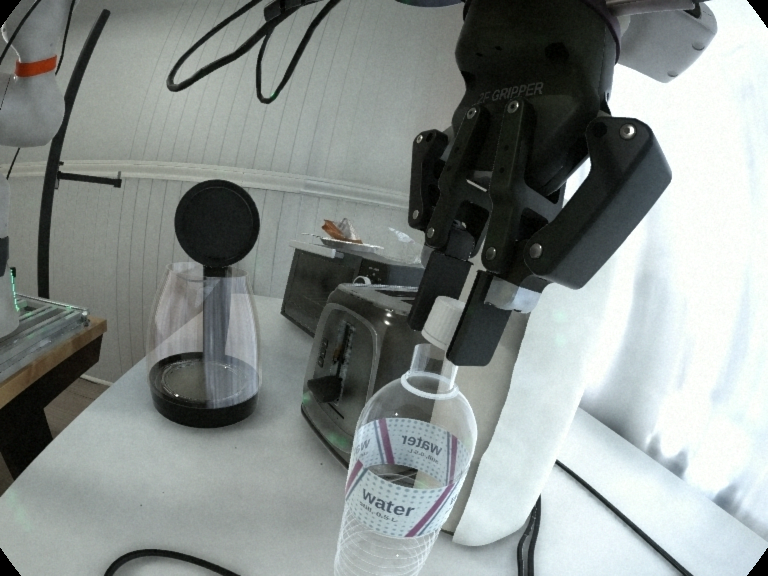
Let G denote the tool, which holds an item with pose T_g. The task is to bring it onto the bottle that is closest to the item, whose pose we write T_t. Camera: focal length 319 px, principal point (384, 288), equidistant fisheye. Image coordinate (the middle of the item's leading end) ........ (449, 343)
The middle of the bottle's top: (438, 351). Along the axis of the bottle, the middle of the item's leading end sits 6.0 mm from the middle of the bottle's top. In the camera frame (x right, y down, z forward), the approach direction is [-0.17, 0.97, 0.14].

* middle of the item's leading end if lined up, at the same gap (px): (440, 339)
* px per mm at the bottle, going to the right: 2.1
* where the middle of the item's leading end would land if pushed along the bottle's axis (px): (446, 355)
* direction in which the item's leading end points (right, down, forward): [-0.36, 0.92, 0.17]
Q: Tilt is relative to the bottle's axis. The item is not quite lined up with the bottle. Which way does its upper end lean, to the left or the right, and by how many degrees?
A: To the right, 11°
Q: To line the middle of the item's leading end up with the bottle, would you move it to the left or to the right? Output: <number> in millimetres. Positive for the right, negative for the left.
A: -4
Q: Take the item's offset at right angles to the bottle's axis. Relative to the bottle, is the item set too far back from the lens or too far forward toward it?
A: Too far forward toward the lens, 3 mm.
